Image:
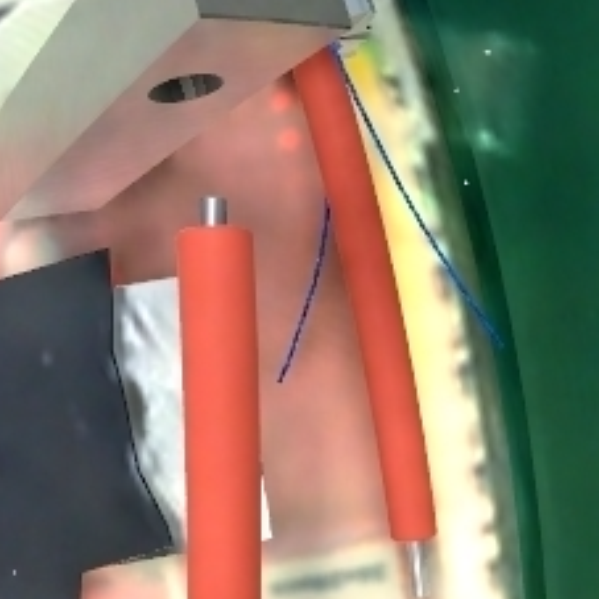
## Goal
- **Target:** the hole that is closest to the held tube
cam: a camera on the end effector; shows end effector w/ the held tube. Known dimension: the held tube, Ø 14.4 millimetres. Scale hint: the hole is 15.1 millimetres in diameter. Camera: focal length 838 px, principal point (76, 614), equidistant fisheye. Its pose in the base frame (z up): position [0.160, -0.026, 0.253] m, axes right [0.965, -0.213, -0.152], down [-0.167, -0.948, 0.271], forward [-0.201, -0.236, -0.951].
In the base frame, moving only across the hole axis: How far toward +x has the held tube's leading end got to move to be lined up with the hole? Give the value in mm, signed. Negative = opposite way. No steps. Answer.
0
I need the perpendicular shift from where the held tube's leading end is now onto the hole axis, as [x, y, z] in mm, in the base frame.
[0.5, 0.0, -3.7]
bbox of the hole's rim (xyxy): [147, 73, 223, 103]
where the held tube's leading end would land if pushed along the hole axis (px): (182, 83)
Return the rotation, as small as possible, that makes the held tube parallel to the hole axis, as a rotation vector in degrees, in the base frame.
[-1, 0, 10]
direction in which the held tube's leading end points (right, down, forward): [-0.05, -0.96, -0.28]
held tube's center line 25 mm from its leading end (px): (218, 326)
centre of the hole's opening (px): (185, 88)
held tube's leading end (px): (212, 198)
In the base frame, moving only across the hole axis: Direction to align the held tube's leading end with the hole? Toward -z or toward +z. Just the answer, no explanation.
-z
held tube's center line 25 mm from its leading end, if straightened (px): (241, 324)
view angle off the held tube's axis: 78 deg
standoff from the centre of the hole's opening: 24 mm
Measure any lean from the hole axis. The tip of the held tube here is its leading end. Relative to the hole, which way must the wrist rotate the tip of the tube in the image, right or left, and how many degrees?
Left, 10 degrees
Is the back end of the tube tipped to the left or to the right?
left
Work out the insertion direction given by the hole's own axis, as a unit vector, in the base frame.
[0.00, 1.00, 0.00]
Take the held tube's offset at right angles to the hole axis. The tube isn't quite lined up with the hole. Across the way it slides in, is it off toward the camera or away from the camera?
toward
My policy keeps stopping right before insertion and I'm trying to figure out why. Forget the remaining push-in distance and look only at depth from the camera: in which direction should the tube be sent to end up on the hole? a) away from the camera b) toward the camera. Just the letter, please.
a
